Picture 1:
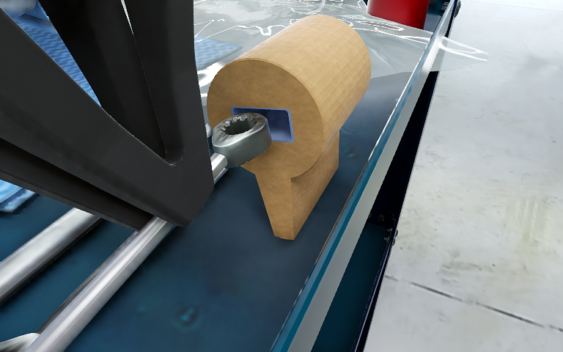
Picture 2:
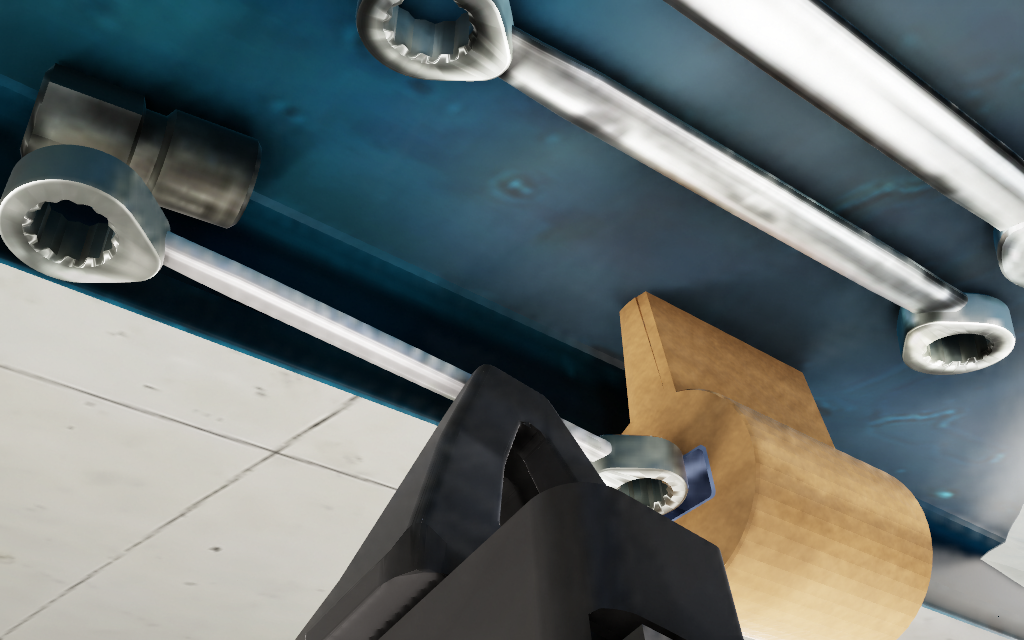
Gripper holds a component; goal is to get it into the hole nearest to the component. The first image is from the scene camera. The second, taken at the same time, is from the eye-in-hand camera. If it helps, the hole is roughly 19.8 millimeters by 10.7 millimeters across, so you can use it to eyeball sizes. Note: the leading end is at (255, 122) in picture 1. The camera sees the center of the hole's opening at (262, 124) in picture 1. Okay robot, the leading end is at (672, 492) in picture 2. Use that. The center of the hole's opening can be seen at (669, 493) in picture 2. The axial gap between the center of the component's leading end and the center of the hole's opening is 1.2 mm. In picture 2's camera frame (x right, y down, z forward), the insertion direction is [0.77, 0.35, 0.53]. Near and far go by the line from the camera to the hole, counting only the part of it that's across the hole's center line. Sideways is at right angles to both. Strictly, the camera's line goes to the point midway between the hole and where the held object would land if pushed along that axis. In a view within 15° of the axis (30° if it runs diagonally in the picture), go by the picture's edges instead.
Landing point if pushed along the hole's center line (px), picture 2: (676, 494)
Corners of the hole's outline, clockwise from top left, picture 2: (629, 492), (701, 446), (712, 495), (637, 540)
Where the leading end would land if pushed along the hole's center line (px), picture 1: (256, 121)
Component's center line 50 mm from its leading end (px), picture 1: (158, 230)
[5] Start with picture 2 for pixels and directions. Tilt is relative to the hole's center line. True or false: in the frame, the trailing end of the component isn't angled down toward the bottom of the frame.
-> True
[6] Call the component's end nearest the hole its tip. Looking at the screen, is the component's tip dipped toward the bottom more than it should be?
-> Yes
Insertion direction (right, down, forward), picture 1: [0.42, -0.53, 0.74]
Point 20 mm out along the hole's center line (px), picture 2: (592, 464)
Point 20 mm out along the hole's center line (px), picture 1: (230, 155)
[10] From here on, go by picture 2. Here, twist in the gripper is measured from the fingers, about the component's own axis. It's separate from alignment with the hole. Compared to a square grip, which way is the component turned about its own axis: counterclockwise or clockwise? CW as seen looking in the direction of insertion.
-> Clockwise
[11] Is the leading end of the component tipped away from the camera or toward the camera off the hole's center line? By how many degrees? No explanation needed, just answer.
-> Toward, 3°
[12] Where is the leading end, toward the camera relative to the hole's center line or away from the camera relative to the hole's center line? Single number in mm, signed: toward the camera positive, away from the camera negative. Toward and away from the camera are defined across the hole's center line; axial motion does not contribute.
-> 2.0
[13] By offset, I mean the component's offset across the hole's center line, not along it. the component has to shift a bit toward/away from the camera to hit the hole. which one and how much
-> away, 2.0 mm
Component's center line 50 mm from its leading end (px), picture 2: (460, 395)
